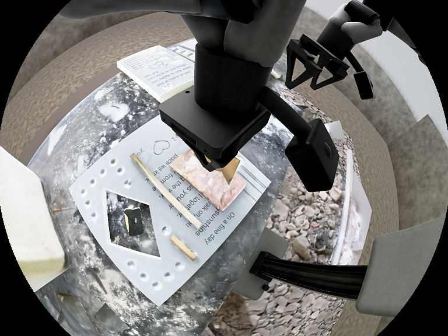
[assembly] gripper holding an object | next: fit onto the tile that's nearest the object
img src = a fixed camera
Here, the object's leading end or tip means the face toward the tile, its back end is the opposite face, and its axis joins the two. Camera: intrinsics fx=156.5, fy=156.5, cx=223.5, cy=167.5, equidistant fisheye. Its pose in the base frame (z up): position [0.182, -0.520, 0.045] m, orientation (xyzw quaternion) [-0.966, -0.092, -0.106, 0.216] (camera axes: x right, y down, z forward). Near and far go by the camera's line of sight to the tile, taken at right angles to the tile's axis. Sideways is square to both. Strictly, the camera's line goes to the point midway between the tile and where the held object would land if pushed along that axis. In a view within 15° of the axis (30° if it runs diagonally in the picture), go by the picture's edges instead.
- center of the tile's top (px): (208, 173)
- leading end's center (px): (218, 158)
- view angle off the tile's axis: 23 degrees
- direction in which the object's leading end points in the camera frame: [-0.16, 0.48, 0.86]
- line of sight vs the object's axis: 33 degrees
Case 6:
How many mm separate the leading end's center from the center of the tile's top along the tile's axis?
Unclear at this size: probably 24 to 49 mm. A closer look would settle it.
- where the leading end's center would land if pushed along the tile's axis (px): (213, 169)
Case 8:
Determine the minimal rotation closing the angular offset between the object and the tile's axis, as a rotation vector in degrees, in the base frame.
[4, 5, 0]
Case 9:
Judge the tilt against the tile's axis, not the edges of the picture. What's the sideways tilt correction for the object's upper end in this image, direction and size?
Right, 6°
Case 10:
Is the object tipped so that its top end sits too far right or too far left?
left
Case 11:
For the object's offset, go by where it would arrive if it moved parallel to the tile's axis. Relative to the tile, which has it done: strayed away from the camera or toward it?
away
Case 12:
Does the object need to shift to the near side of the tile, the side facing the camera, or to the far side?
near
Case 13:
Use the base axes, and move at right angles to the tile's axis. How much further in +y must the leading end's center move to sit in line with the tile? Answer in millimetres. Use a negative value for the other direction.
-9
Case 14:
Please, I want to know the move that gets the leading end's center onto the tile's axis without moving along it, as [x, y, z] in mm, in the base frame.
[-5.9, -8.6, 0.0]
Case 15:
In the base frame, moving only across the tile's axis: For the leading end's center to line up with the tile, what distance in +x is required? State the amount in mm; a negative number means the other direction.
-6
